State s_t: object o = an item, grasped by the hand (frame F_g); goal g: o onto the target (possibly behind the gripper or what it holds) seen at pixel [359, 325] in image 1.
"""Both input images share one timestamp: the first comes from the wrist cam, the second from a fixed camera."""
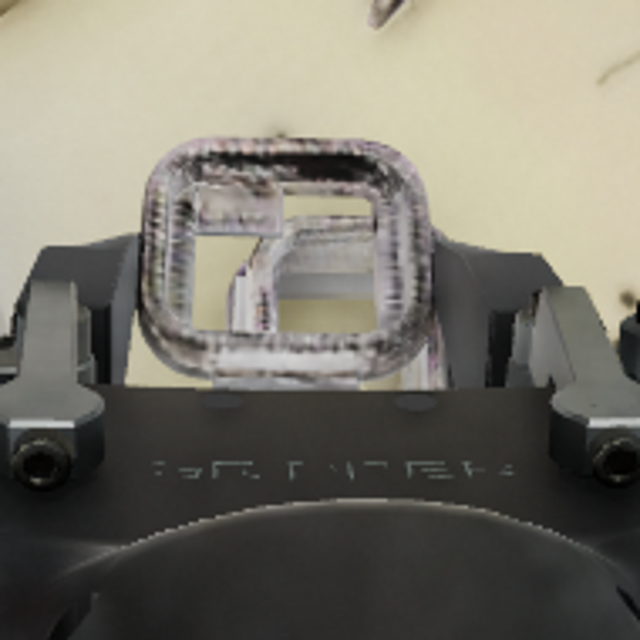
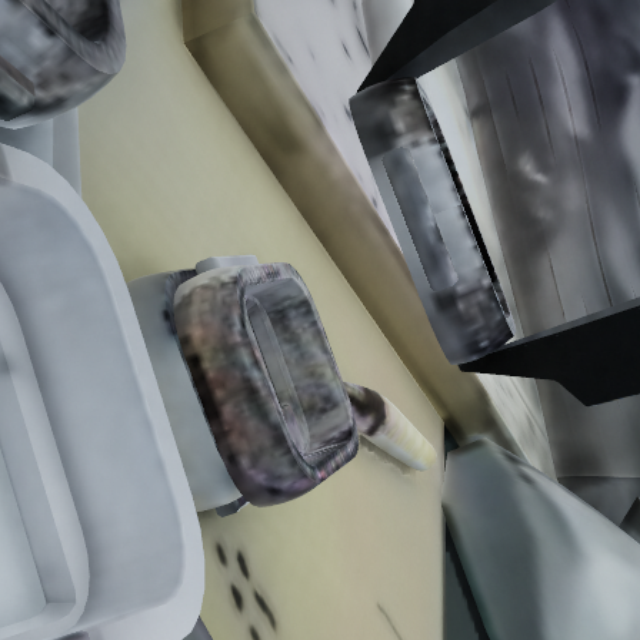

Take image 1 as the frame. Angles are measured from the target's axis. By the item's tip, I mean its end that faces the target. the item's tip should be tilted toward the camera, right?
no
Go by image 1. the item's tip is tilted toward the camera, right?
yes
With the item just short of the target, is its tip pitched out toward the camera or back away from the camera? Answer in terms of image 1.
Out toward the camera
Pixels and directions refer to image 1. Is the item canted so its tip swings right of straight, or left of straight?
Right
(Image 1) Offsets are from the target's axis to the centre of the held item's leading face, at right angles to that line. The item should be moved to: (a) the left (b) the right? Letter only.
b
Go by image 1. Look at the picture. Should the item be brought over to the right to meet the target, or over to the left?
right
